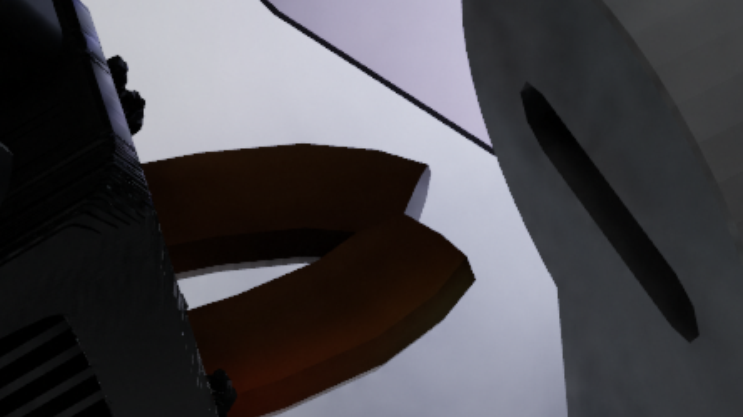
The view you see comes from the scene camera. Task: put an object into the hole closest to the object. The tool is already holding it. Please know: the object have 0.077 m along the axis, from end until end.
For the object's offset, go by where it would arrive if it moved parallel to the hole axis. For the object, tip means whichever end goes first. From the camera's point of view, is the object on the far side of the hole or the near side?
The far side
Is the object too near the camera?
No
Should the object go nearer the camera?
Yes
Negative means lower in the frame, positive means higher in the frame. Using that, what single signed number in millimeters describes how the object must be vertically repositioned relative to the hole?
-6.0 mm
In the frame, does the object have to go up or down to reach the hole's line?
It has to go down in the frame.
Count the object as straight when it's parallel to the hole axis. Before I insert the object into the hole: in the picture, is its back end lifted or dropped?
Lifted
